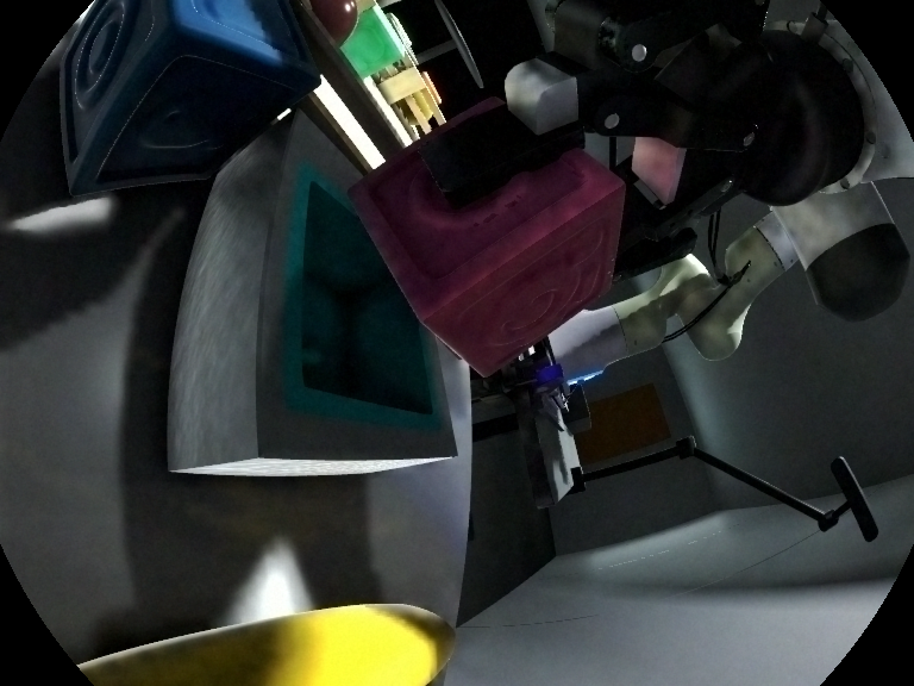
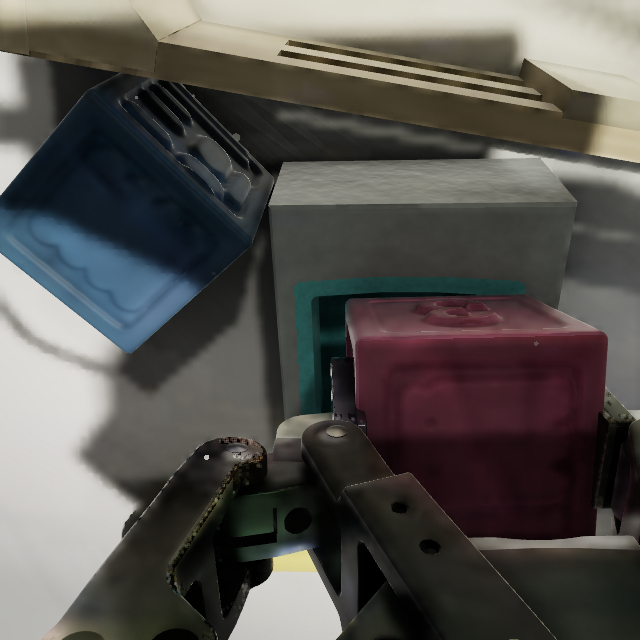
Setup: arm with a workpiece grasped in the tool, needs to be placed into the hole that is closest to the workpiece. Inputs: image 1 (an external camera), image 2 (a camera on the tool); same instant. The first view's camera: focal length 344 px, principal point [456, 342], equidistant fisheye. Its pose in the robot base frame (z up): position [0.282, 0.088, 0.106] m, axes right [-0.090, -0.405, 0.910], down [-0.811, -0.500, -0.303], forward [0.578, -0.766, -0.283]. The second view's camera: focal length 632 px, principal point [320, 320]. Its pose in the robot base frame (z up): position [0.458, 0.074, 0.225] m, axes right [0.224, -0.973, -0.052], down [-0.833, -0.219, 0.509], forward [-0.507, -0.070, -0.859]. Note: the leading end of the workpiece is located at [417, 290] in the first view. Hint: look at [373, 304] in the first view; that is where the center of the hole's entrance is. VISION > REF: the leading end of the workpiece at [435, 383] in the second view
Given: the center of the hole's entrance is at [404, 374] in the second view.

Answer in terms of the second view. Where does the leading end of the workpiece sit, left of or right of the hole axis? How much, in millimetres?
right, 8.8 mm
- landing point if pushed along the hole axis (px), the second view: [431, 363]
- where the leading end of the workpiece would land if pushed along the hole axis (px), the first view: [387, 302]
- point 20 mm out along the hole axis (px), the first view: [436, 278]
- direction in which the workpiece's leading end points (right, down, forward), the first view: [-0.82, 0.57, 0.09]
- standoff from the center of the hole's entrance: 10.5 mm
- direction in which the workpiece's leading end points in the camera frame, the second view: [0.00, -0.19, 0.98]
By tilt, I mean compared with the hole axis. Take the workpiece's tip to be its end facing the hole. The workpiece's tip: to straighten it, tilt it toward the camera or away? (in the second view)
Toward, by 19°.
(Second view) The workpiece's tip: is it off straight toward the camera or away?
Away, by 19°.
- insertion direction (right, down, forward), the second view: [0.05, -0.51, 0.86]
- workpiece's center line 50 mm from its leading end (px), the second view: [476, 449]
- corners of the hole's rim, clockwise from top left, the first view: [311, 175], [409, 266], [433, 416], [302, 386]
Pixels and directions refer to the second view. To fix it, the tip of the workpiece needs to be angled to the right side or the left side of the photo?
It needs to be angled to the right side.
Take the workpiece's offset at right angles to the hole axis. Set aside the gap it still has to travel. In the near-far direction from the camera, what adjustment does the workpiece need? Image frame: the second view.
Move it farther from the camera.
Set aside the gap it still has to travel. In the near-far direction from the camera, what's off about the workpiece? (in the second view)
It's too near the camera.
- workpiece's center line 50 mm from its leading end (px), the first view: [551, 198]
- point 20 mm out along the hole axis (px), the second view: [408, 414]
